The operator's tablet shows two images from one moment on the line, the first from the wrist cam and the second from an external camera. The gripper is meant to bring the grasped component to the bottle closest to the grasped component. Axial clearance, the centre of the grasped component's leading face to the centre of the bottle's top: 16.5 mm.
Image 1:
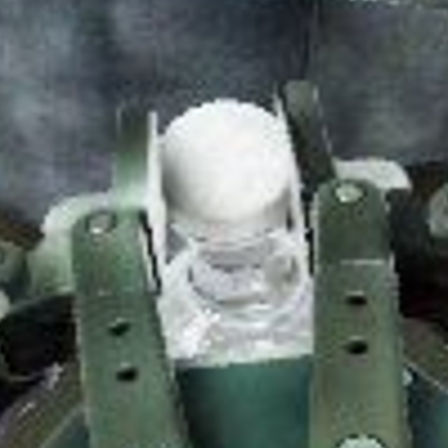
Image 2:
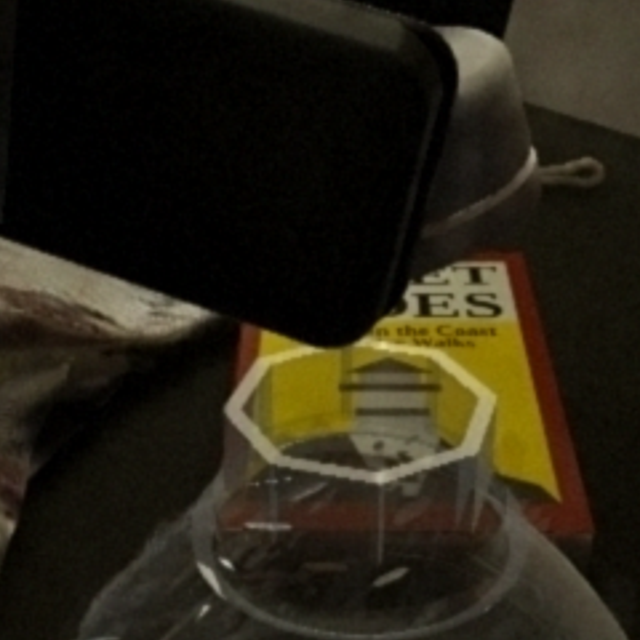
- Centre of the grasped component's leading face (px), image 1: (228, 187)
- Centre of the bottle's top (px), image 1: (237, 237)
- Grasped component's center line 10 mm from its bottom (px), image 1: (224, 163)
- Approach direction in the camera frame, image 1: [0.11, 0.65, 0.75]
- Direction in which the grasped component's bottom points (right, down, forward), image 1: [0.08, 0.44, 0.90]
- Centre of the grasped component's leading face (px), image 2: (363, 222)
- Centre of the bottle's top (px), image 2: (361, 403)
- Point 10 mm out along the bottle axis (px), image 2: (363, 297)
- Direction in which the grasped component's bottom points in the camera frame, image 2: [0.24, 0.90, 0.35]
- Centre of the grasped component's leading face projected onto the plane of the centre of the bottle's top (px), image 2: (359, 401)
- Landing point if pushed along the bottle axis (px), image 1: (236, 238)

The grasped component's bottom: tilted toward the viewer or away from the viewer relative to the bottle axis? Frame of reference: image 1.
Away

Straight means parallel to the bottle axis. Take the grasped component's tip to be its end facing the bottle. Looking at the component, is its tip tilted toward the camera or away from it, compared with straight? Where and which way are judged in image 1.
away

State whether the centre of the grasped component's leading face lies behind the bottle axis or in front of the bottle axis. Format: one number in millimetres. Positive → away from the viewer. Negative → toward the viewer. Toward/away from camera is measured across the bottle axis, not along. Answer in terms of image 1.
0

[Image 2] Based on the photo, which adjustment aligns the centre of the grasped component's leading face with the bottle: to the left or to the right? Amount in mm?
0 mm

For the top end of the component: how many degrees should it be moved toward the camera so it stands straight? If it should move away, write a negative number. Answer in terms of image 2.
+3.5°

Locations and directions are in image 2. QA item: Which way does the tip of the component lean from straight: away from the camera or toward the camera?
The tip leans 3.5° toward the camera.
